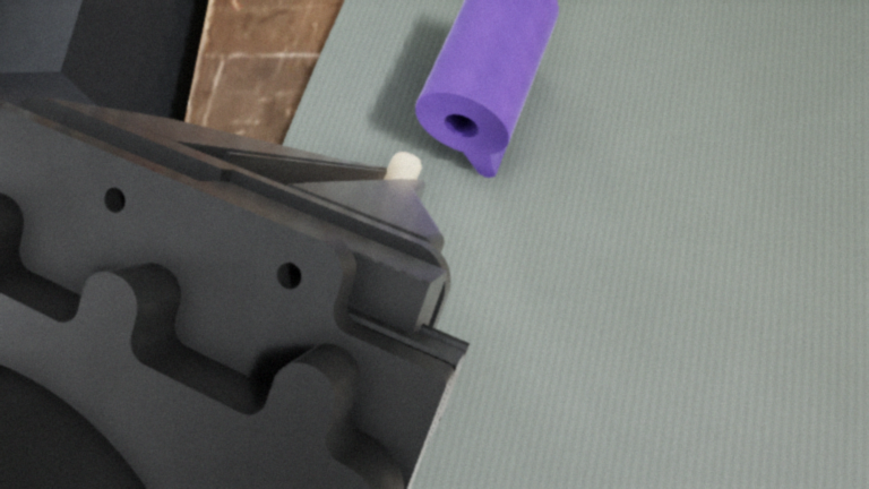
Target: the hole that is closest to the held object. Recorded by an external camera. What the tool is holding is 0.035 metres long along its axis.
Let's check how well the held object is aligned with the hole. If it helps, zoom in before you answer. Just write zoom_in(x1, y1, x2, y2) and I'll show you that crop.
zoom_in(340, 60, 510, 230)
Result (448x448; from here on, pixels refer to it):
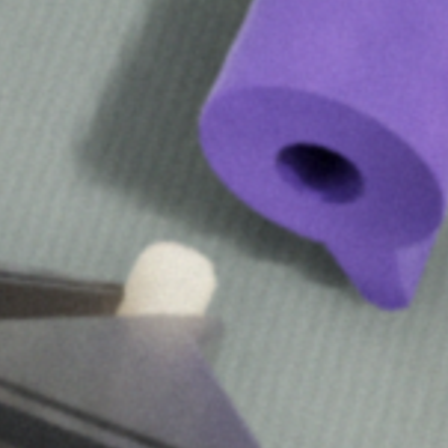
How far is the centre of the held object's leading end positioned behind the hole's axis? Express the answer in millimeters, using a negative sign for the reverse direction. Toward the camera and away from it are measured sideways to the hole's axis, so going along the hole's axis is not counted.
3
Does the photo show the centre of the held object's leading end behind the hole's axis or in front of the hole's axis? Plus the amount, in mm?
behind, 3 mm
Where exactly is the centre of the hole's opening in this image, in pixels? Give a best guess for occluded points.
(319, 174)
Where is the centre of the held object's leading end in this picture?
(184, 256)
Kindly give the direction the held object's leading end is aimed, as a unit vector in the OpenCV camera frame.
[0.36, -0.88, 0.30]
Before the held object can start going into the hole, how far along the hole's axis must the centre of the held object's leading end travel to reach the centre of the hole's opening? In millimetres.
13 mm
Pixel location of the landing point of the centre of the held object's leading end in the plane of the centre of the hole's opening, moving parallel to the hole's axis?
(231, 152)
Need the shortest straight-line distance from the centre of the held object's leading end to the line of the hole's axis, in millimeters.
10 mm
